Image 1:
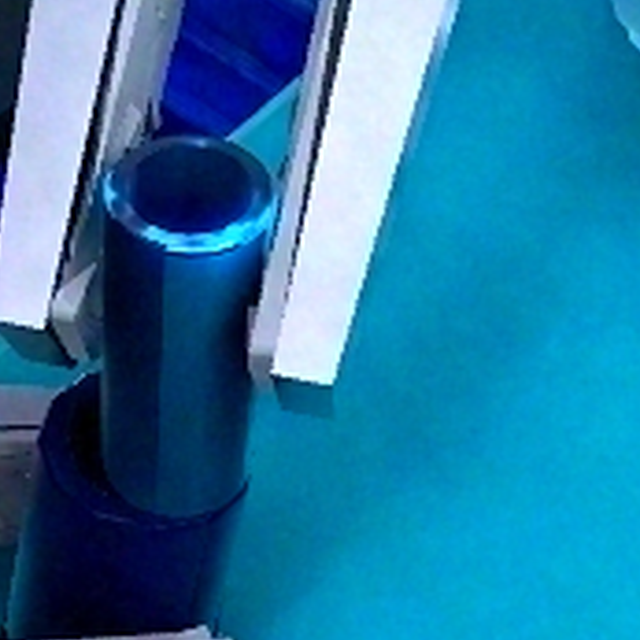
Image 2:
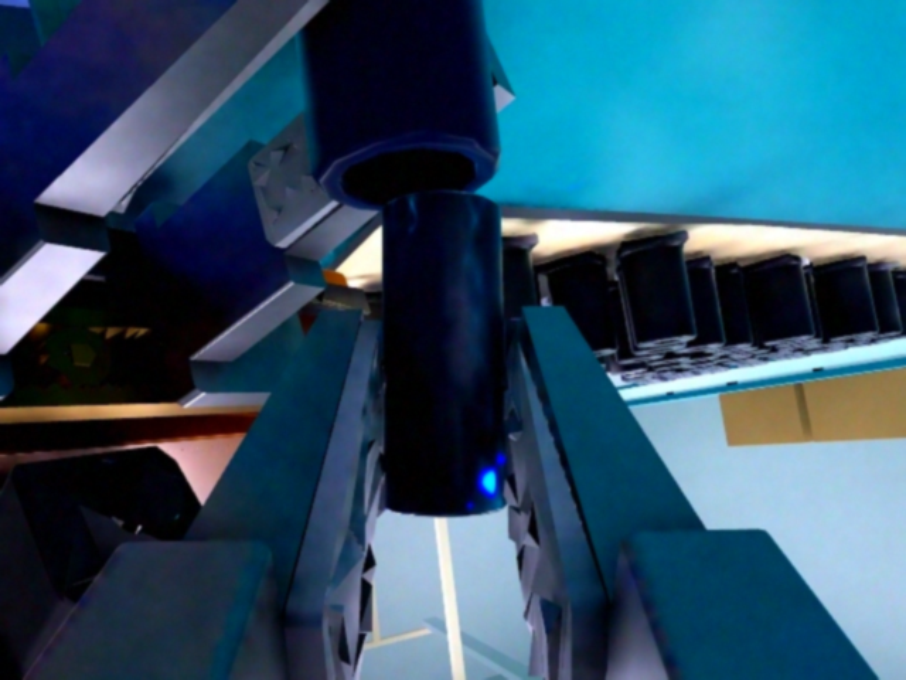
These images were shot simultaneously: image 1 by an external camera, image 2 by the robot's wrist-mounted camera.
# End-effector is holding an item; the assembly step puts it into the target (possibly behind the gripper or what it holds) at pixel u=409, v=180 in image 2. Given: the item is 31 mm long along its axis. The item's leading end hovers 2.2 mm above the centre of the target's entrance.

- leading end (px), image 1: (176, 461)
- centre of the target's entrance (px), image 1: (147, 441)
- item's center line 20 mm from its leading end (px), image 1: (184, 296)
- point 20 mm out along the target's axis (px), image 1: (181, 276)
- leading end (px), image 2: (441, 208)
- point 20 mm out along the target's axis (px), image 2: (432, 376)
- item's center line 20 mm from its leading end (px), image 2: (444, 398)
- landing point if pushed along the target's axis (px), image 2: (439, 189)
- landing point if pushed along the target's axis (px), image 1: (173, 477)
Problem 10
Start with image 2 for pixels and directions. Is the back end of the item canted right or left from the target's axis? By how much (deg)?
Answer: 6° left
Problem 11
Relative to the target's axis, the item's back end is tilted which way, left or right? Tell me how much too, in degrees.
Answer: 6° left
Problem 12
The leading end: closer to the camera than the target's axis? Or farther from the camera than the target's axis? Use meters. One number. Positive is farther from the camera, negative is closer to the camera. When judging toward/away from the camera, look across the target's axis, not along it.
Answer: 0.003
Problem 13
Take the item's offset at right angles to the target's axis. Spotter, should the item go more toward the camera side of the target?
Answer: Yes
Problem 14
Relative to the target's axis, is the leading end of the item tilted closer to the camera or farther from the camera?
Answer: closer
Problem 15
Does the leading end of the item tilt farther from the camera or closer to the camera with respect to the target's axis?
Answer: closer
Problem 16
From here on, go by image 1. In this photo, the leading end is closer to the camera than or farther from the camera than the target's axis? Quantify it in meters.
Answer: 0.003 m closer
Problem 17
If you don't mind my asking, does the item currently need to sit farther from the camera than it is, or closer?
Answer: farther
